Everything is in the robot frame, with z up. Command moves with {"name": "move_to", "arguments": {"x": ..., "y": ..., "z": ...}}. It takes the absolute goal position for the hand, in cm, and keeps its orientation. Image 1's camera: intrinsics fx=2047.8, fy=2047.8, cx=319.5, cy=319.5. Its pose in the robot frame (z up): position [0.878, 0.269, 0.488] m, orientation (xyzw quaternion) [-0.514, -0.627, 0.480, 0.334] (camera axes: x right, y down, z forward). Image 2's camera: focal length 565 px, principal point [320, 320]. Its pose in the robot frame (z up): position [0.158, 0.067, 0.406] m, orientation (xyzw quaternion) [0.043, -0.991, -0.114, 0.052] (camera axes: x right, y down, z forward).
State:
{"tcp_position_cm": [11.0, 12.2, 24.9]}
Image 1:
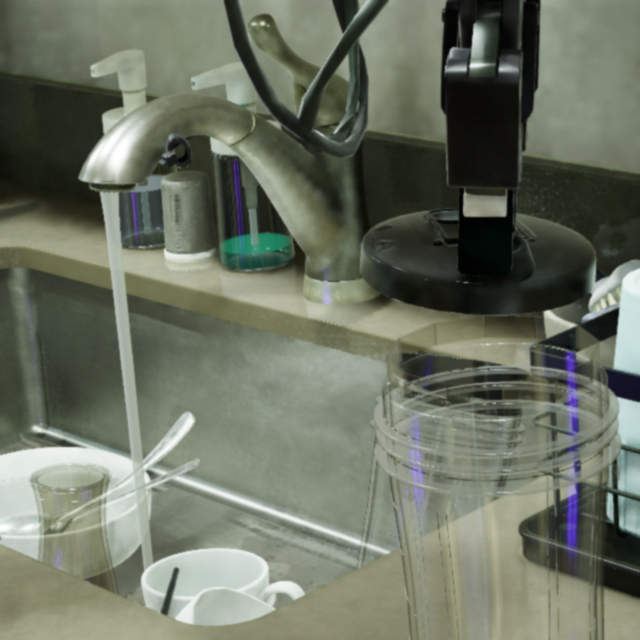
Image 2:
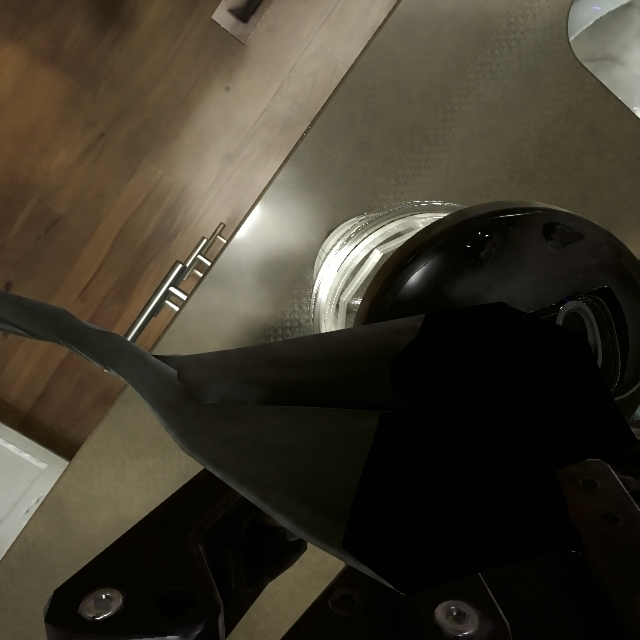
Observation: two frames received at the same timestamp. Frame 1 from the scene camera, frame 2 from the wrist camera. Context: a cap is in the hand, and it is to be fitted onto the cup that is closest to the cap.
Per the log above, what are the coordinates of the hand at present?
[11.0, 12.2, 24.9]
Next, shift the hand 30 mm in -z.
{"name": "move_to", "arguments": {"x": 11.0, "y": 12.2, "z": 21.9}}
